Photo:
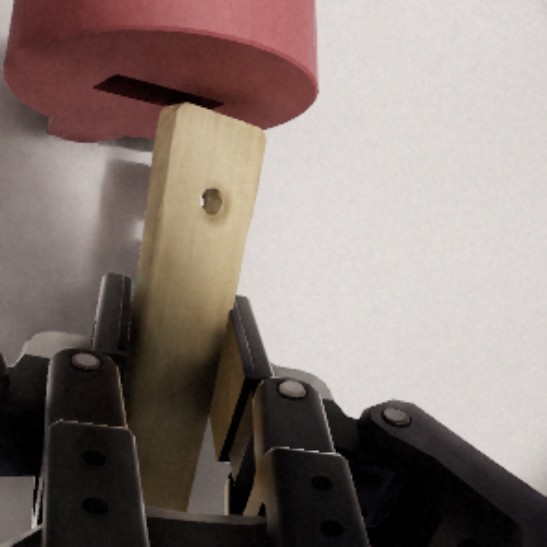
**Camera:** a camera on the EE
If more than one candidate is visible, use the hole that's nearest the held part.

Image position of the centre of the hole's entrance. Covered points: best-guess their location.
(160, 95)
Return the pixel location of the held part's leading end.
(215, 116)
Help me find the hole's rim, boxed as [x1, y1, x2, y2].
[91, 73, 226, 115]
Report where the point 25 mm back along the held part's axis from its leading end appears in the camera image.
(198, 227)
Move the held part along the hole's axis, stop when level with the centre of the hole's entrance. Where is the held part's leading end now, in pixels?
(216, 101)
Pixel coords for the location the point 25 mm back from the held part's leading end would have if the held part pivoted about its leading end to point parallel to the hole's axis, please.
(212, 227)
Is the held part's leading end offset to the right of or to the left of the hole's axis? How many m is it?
0.0125 m right
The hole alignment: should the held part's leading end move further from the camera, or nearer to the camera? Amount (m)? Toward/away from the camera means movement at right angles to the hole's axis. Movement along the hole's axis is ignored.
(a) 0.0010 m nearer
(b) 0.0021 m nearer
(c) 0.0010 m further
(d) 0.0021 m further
b
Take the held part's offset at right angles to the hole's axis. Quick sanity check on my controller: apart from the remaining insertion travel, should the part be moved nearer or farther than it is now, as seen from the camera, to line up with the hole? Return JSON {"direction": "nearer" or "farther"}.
{"direction": "nearer"}
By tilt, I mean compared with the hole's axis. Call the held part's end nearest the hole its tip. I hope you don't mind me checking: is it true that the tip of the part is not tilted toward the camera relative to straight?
No
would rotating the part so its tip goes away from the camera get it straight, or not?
yes
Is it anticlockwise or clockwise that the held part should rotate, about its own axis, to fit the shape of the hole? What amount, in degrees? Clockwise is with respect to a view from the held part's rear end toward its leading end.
0 deg
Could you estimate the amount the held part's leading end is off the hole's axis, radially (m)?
0.0127
